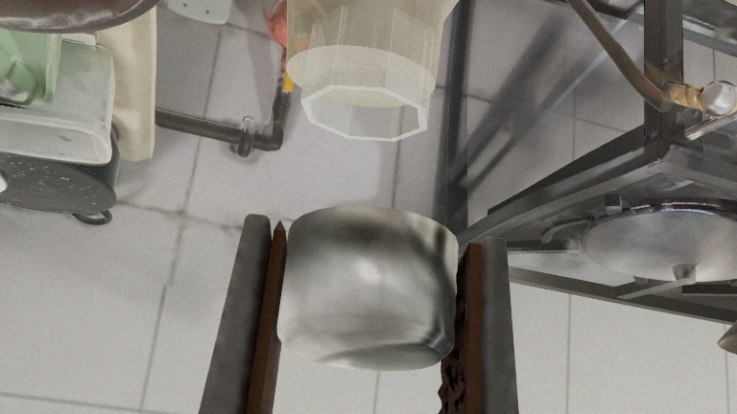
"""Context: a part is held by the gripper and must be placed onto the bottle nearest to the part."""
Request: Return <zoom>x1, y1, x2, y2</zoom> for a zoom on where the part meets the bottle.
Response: <zoom>230, 30, 610, 410</zoom>
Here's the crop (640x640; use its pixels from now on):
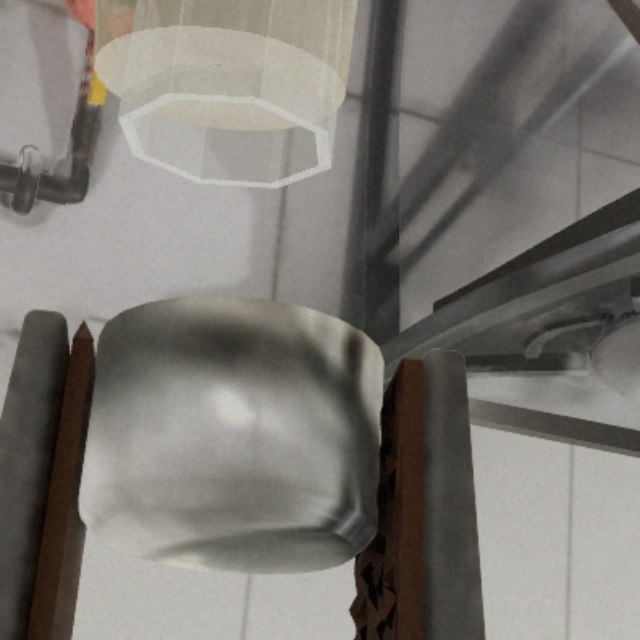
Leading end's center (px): [240, 356]
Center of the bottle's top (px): [227, 145]
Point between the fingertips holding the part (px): [236, 392]
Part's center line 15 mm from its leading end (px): [227, 494]
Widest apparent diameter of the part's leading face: 287 px
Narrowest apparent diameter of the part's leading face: 108 px
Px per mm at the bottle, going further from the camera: 3.8
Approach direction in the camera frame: [0.11, -0.94, 0.31]
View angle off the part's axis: 67.8°
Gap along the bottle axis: 0.0242 m
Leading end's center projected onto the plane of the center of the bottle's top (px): [263, 148]
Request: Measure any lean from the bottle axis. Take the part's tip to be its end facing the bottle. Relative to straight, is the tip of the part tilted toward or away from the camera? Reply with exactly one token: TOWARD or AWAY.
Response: AWAY
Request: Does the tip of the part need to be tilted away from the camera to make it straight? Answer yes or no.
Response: no
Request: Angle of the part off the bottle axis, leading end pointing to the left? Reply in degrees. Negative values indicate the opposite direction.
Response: +1.0
